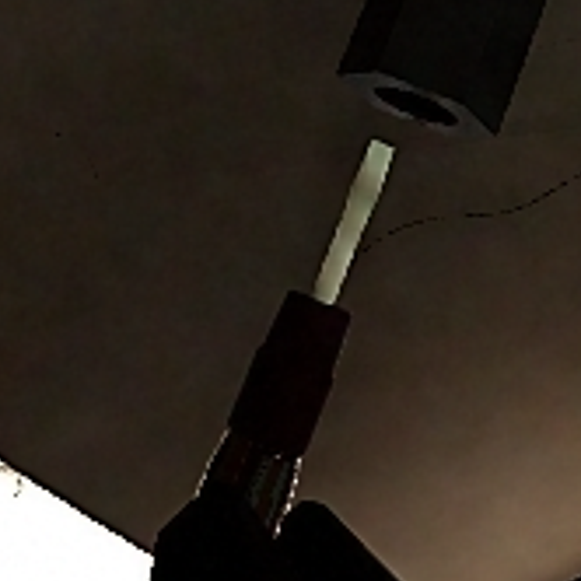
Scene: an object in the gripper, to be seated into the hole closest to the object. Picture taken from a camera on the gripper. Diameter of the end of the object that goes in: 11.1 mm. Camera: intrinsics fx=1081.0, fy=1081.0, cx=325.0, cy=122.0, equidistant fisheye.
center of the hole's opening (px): (415, 105)
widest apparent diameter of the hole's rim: 91 px
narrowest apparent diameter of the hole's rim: 21 px
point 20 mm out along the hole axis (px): (360, 244)
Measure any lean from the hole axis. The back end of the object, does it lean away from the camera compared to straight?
Yes
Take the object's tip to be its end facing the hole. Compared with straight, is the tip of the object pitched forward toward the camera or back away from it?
The tip is pitched forward toward the camera.
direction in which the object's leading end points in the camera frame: [0.37, -0.92, 0.12]
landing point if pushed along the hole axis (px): (402, 97)
